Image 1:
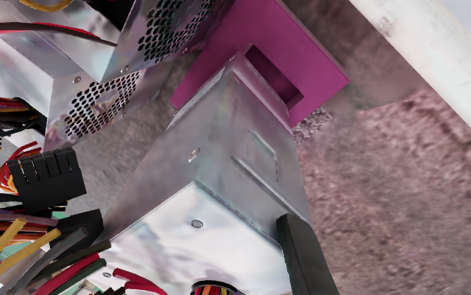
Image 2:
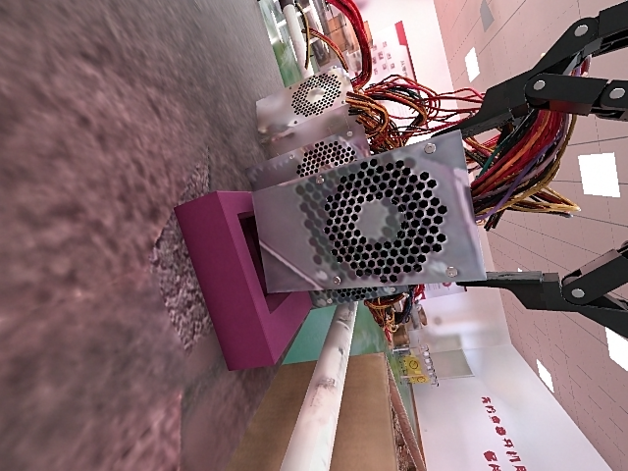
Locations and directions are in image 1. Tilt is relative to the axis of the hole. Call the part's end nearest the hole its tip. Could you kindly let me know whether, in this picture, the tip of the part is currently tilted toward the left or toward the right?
The tip is tilted toward the left.

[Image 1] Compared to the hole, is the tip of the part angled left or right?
Left.

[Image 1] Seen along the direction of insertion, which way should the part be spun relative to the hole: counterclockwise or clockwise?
It should be spun counterclockwise.

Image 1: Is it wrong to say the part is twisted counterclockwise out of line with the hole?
Yes

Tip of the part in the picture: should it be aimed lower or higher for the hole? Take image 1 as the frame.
lower

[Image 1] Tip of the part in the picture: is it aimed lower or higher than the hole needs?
higher

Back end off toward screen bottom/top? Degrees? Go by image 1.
Toward screen bottom, 4°

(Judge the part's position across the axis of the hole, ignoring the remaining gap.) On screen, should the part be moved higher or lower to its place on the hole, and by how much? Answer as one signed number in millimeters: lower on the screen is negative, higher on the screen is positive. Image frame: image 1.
+2.6 mm

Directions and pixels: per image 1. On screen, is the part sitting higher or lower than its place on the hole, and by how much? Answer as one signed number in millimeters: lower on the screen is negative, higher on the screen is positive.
-2.6 mm

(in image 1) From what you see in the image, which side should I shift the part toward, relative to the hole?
The right

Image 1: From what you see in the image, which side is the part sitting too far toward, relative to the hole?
The left

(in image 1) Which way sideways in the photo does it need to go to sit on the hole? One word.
right
